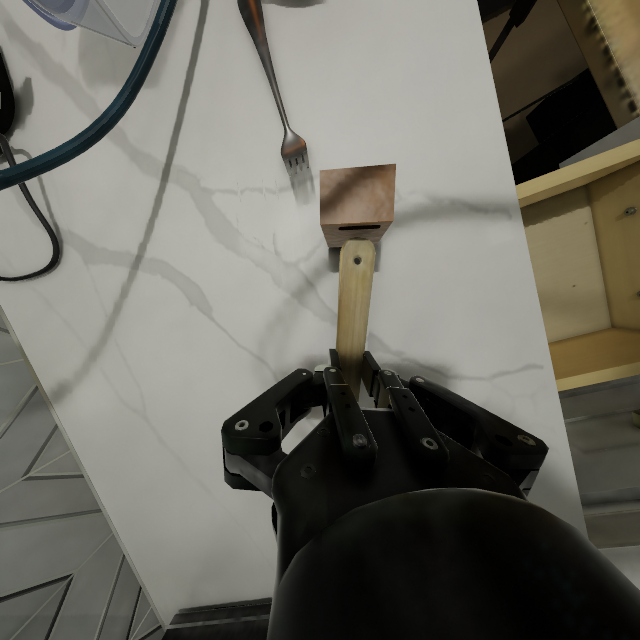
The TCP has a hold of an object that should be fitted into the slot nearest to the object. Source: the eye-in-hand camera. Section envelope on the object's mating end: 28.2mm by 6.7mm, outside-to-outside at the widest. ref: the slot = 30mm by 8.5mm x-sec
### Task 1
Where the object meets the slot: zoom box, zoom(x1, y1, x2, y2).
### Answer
zoom(270, 200, 440, 370)
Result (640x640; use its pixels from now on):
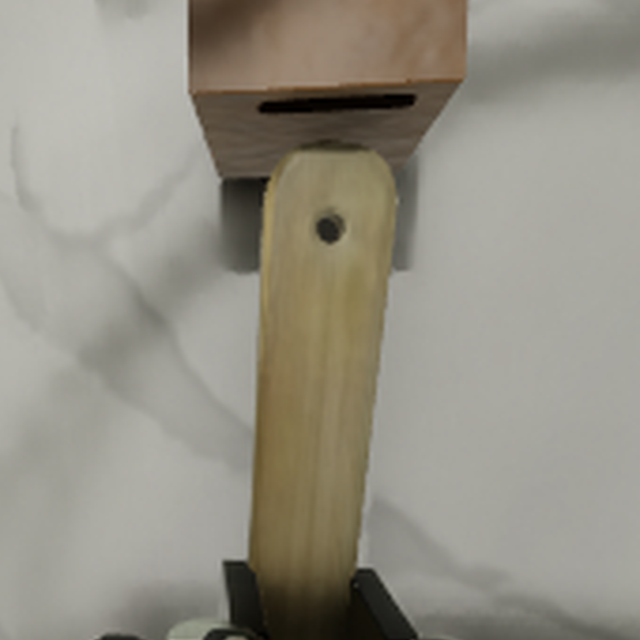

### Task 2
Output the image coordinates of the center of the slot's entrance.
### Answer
x=335, y=104

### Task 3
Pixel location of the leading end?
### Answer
x=335, y=142

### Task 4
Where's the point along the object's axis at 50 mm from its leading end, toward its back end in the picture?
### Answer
x=314, y=380

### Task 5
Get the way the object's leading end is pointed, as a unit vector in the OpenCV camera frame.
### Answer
[0.06, -0.99, -0.16]

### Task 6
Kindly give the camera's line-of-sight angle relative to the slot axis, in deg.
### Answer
73°

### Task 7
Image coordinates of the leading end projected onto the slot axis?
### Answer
x=335, y=125

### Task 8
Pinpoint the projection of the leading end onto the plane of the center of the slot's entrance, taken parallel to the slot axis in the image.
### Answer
x=335, y=123

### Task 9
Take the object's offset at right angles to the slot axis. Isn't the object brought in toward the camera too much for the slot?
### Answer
No

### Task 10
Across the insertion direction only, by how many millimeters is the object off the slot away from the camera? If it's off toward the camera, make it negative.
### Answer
+12.0 mm

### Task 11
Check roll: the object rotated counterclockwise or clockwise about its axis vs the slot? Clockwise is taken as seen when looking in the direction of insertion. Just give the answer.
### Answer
Clockwise

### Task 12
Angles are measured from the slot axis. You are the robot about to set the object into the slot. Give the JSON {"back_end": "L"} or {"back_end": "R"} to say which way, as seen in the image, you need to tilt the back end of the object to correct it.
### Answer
{"back_end": "R"}
